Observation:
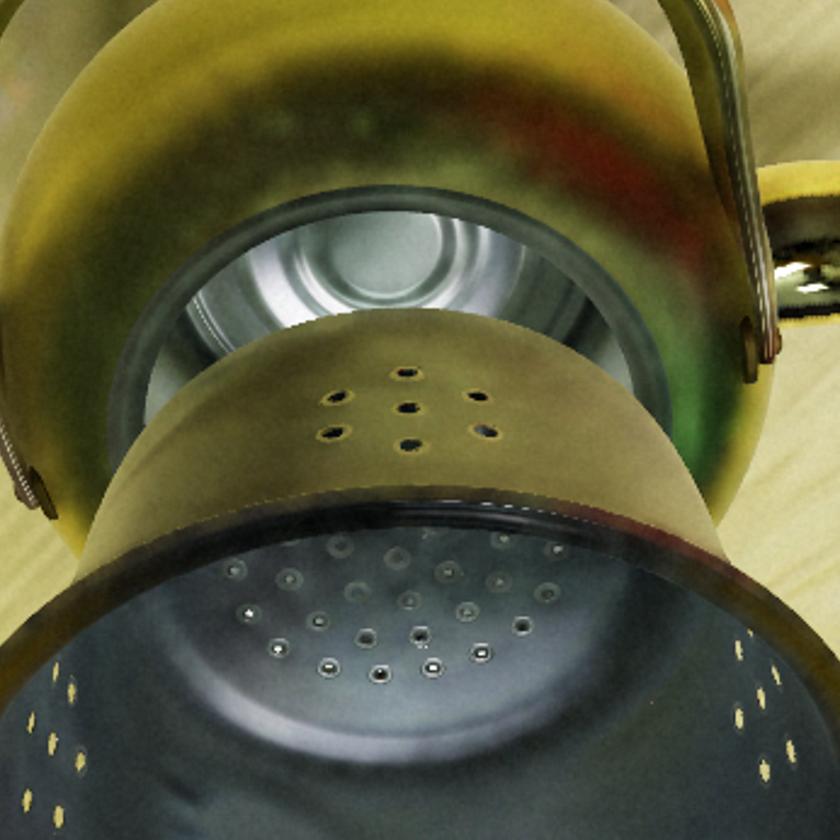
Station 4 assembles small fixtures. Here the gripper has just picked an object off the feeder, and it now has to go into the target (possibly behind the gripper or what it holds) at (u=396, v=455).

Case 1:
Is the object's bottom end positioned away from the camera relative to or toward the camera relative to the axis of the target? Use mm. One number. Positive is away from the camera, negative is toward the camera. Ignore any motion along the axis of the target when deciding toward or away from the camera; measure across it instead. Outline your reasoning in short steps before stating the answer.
Leading end at [400, 554], target at [396, 455]
Gap along the axis ≈ 31.1 mm
Pushed straight in, it lands at [394, 418]
Its miss has a component of 37.2 px toward the camera
Scale that way ≈ 6.11 px/mm
Offset = 37.2 / 6.11 = 6.1 mm
Answer: -6.1
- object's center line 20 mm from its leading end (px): [406, 682]
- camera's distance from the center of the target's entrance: 15.0 cm
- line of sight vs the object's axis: 37°
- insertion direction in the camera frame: [-0.04, -0.44, 0.90]
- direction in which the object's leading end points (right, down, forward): [-0.04, -0.44, 0.90]
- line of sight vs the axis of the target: 32°
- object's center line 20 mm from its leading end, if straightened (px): [406, 682]
